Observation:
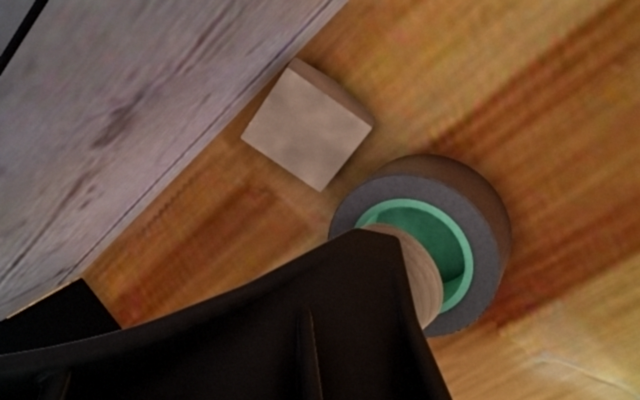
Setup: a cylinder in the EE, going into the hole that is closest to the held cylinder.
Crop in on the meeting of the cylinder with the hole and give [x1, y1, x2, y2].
[290, 90, 560, 360]
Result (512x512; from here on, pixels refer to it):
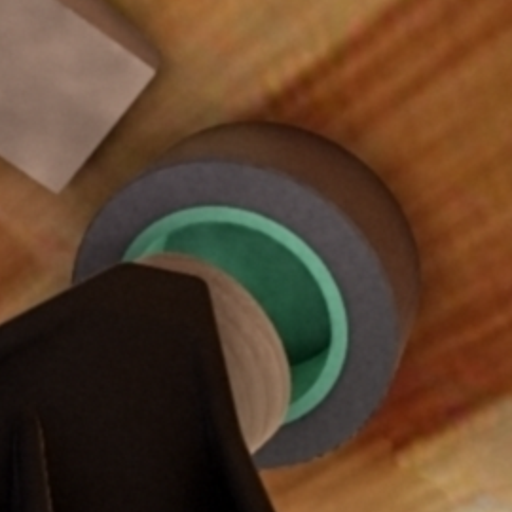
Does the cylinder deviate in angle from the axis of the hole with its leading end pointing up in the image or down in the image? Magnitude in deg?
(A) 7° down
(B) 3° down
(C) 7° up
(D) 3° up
C
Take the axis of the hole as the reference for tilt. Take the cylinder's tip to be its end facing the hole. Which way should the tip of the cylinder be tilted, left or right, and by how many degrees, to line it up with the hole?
Left, 17 degrees
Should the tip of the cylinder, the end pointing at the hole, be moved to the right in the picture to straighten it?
No
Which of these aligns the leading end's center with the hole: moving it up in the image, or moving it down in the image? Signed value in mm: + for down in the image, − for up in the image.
3.4
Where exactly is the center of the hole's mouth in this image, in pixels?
(224,321)
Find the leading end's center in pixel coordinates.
(196,351)
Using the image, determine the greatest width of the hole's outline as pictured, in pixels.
215 px
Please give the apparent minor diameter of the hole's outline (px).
184 px
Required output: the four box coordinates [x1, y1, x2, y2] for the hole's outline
[125, 221, 331, 416]
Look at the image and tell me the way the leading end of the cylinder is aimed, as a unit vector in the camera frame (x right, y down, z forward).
[0.65, -0.38, 0.66]
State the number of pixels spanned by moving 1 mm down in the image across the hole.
5.9
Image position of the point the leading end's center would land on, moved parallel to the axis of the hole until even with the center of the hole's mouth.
(231,302)
